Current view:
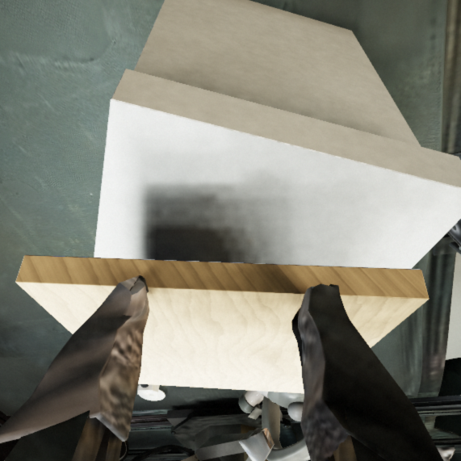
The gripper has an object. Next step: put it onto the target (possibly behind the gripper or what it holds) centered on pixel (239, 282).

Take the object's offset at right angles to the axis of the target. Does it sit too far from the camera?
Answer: No.
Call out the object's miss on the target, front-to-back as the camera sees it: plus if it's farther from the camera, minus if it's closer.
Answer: -1 mm
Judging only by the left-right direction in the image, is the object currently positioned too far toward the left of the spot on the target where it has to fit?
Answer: Yes
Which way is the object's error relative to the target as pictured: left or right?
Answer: Left
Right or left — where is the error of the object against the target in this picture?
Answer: Left
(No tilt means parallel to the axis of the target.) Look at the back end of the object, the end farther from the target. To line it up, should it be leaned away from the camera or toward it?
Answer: Toward it
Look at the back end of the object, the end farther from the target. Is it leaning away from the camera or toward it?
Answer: Away
